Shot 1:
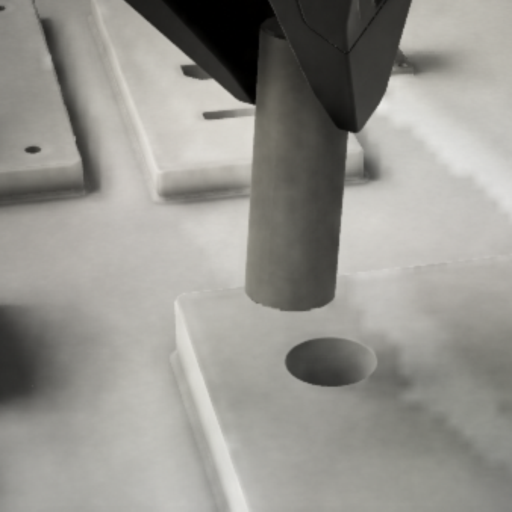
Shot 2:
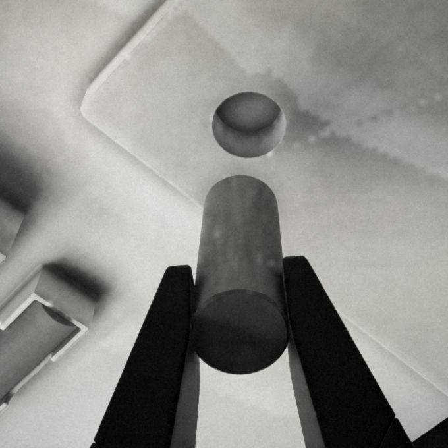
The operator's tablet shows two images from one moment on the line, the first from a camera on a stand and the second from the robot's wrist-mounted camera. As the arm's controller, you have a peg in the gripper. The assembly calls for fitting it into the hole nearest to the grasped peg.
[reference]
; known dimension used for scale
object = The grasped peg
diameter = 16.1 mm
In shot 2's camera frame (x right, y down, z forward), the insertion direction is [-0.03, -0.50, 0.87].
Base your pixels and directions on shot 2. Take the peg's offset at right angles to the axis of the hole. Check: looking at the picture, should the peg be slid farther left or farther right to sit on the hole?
Farther right

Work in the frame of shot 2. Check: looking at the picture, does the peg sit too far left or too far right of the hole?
Too far left

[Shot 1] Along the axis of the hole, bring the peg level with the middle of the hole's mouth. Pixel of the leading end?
(289, 383)

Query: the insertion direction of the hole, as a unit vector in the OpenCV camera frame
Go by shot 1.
[-0.03, 0.87, 0.48]

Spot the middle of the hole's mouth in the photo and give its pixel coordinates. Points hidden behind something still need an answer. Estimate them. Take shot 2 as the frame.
(248, 125)

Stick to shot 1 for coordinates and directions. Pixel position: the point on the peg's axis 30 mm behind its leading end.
(300, 134)

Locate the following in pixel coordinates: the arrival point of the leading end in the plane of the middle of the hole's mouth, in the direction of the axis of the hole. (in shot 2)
(240, 166)

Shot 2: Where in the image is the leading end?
(240, 208)

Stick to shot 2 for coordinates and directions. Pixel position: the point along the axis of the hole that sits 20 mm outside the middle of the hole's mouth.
(250, 167)

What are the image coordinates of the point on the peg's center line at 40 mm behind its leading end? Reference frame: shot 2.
(239, 304)

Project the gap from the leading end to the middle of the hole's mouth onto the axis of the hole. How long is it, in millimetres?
19.2 mm

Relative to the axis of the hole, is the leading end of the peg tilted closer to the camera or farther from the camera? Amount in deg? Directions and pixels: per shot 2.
farther, 8 degrees

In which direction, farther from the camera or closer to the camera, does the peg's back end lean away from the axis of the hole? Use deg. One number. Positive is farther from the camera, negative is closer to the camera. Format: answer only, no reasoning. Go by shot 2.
-8

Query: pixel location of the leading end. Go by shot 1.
(289, 293)

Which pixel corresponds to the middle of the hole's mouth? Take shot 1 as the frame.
(331, 360)

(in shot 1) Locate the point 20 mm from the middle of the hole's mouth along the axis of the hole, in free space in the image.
(331, 268)

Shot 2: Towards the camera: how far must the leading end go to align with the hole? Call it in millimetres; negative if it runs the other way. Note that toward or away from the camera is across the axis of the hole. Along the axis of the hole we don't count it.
+10.6
